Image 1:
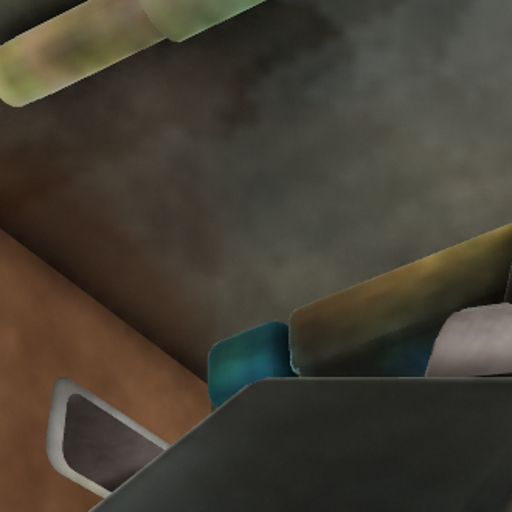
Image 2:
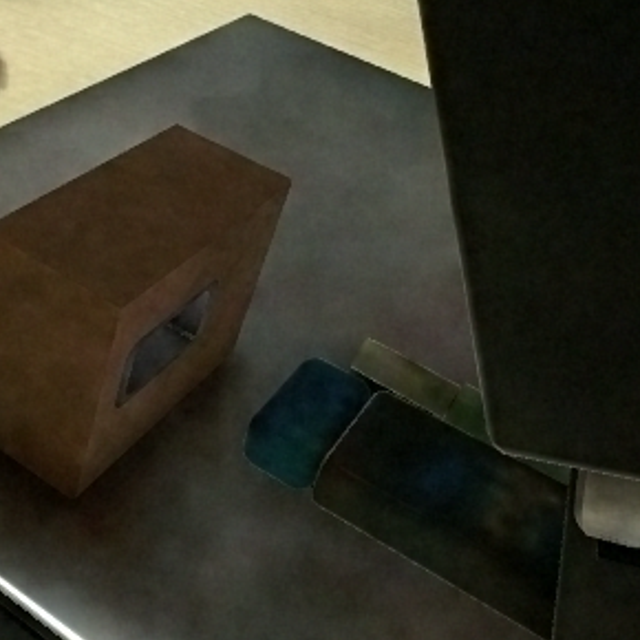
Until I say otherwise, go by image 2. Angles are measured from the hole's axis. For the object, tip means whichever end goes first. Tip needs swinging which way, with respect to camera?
Toward the camera.
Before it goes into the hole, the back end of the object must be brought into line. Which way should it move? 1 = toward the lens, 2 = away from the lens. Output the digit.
2
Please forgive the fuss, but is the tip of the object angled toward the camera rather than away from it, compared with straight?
No
